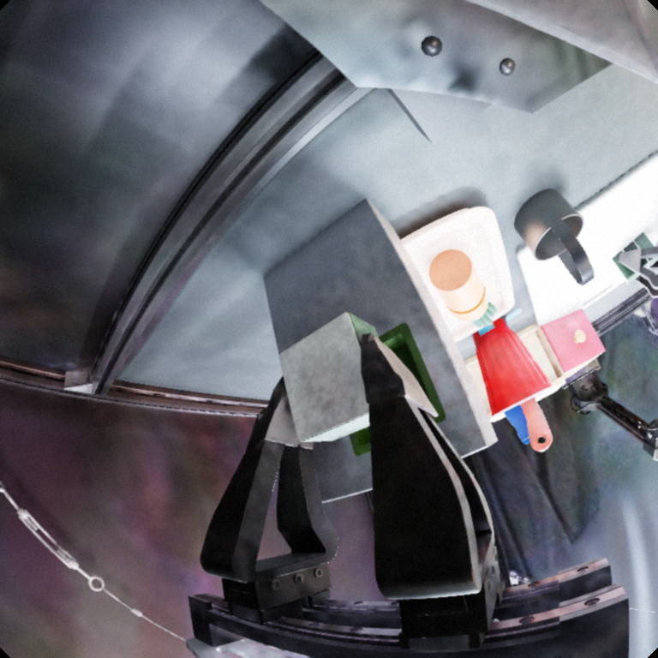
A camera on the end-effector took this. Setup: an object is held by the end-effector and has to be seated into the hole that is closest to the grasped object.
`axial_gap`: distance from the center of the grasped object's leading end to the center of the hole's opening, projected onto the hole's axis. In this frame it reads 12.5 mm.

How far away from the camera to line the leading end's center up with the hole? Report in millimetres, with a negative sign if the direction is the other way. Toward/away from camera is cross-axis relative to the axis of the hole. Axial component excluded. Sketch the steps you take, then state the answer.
Leading end at x=353, y=384, hole at x=381, y=390
Gap along the axis ≈ 12.5 mm
Pushed straight in, it lands at x=367, y=388
Its miss has a component of 13.7 px farther from the camera
Scale that way ≈ 1.99 px/mm
Offset = 13.7 / 1.99 = 6.9 mm
Final answer: -6.9
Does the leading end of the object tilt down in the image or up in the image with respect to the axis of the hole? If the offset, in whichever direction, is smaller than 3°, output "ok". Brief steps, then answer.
Leading end at x=353, y=384
20 mm back along its center line: x=323, y=378
If it were straight, that would be at x=323, y=378
The difference has a component of 0.0 px down in the image
At about 2.76 px/mm, that's 0.0 / 2.76 = 0.0 mm
Its back end leans asin(0.0 / 20) = 0° that way
Final answer: ok
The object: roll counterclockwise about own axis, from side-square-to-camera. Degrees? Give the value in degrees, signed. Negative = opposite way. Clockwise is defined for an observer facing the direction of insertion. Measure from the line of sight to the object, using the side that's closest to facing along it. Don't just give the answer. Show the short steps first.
Across its leading end, its midline runs from x=340, y=345 to x=366, y=427
Square to the camera, that would run from x=362, y=340 to x=342, y=429
So it's rolled about 34° counterclockwise
Final answer: 34
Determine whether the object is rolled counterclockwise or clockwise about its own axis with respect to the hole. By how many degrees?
Clockwise, 1°
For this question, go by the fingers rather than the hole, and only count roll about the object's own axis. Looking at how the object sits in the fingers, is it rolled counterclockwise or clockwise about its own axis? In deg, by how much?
Counterclockwise, 4°
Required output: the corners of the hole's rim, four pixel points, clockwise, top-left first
x=335, y=369, x=402, y=332, x=435, y=414, x=359, y=446
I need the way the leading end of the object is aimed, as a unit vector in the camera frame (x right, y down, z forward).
[0.59, 0.26, 0.77]
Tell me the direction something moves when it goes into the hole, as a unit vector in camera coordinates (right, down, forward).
[0.59, 0.26, 0.77]
